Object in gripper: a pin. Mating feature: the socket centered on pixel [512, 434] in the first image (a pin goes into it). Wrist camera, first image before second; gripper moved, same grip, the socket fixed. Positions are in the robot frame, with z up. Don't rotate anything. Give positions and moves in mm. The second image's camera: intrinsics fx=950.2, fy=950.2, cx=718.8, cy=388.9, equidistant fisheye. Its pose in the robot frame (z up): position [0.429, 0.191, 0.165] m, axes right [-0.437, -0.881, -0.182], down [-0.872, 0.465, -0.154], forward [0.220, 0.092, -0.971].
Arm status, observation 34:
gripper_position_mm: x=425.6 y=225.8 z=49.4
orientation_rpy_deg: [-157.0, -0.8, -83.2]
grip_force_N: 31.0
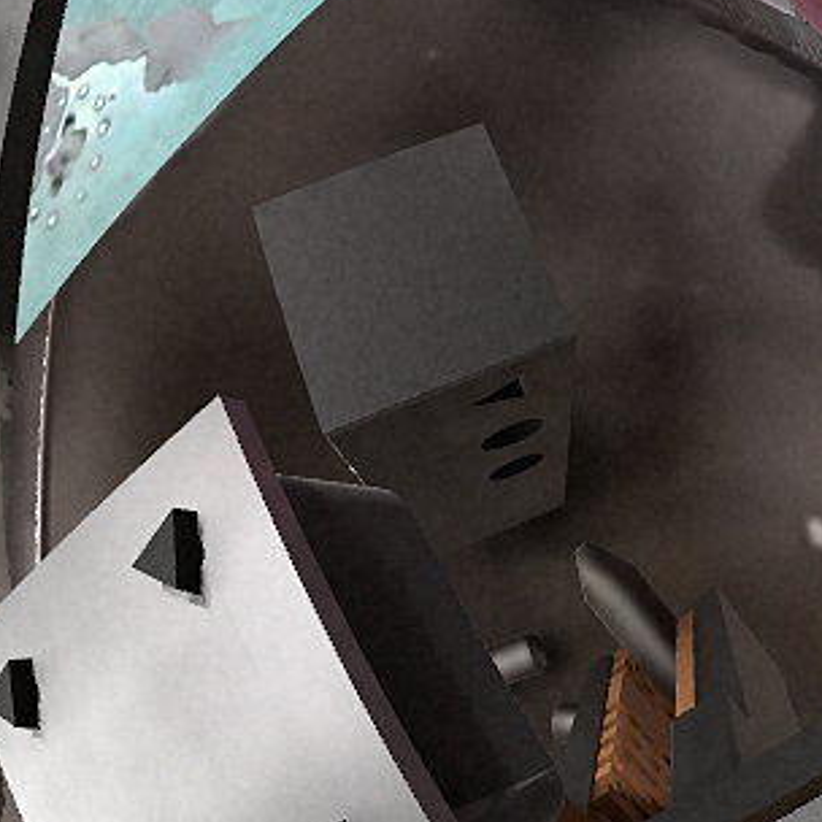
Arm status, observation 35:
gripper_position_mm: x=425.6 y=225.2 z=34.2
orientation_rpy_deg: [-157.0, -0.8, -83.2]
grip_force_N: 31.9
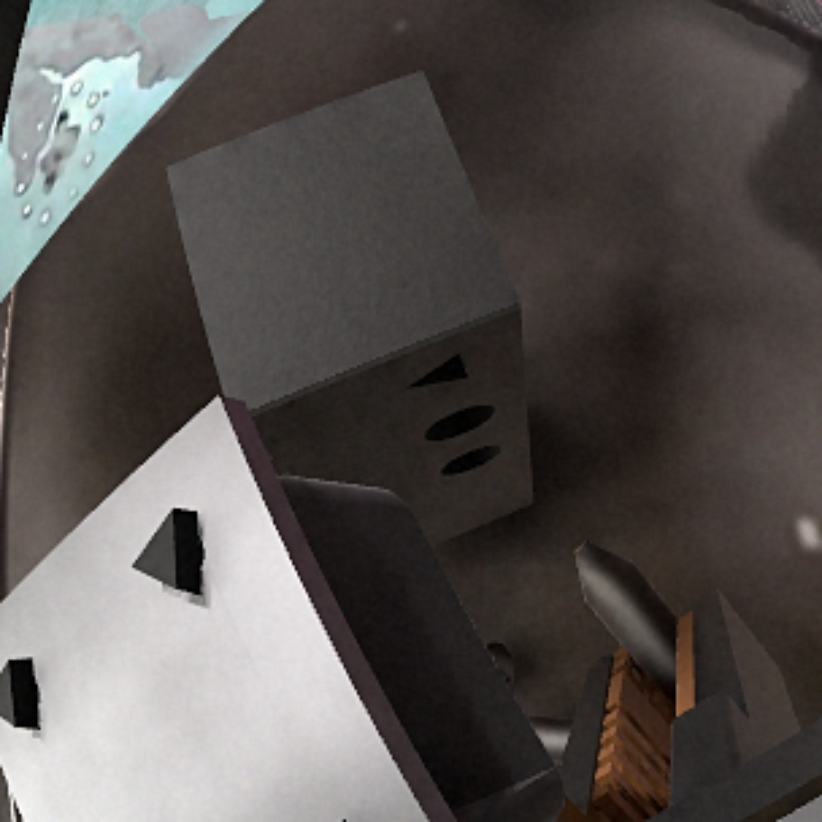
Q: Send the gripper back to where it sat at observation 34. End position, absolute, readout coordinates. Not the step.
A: x=425.6 y=225.8 z=49.4
